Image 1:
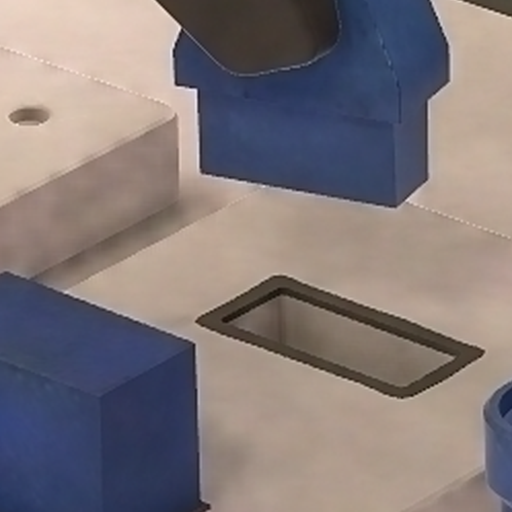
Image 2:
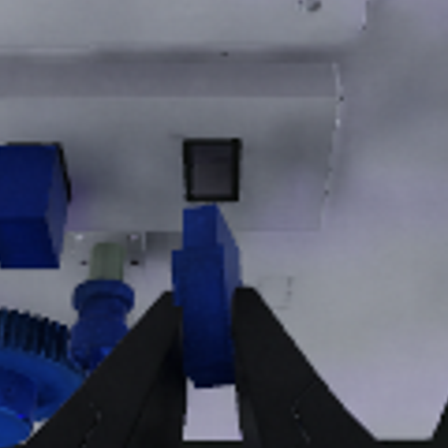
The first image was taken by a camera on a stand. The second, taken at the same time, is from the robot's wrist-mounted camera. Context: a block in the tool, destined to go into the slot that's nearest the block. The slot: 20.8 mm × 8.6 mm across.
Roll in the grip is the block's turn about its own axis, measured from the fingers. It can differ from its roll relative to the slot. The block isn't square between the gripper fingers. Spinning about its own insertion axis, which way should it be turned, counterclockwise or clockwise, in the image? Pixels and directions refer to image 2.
clockwise
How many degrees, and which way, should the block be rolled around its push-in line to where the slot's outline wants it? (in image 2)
15° clockwise.
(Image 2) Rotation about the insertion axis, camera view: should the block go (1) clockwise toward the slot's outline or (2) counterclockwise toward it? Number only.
1
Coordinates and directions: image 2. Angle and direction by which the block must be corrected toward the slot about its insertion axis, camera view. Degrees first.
15° clockwise
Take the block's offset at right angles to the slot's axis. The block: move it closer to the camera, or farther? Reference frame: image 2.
Farther
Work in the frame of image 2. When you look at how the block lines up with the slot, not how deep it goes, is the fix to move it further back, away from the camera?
Yes
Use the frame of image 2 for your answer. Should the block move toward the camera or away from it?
away
